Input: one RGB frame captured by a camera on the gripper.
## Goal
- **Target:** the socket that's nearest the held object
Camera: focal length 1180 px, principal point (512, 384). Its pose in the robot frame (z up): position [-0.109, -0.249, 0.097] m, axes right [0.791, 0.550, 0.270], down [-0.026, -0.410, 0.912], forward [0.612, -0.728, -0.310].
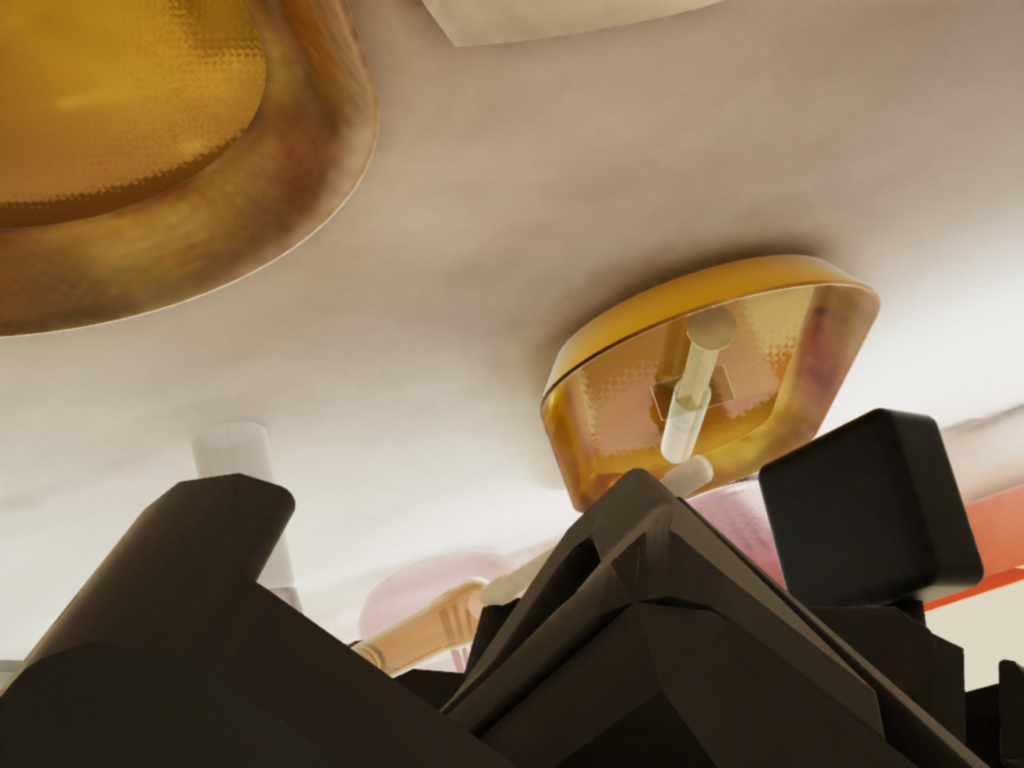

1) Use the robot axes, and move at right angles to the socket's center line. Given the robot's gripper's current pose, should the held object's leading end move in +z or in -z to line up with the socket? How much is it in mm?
+z, 0.9 mm

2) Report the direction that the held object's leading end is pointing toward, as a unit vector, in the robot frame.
[0.00, -1.00, 0.05]

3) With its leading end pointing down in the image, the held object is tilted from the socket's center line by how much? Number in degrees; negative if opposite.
-1

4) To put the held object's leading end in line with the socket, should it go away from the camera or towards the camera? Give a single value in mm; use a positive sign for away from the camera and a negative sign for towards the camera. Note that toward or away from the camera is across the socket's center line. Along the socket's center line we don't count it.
-2.1

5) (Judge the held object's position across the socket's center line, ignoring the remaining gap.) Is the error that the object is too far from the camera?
Yes

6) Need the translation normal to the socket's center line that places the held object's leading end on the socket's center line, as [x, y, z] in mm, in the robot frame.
[-1.9, 0.1, 0.9]

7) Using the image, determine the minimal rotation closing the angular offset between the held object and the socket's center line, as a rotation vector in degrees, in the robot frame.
[-1, 0, 0]
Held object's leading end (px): (490, 598)
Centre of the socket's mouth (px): (480, 606)
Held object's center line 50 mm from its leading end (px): (701, 468)
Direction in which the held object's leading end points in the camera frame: [-0.54, 0.45, 0.71]
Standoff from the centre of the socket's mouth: 0.3 mm
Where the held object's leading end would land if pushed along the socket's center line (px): (489, 598)
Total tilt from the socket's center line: 1 degree
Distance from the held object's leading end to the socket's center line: 2.1 mm
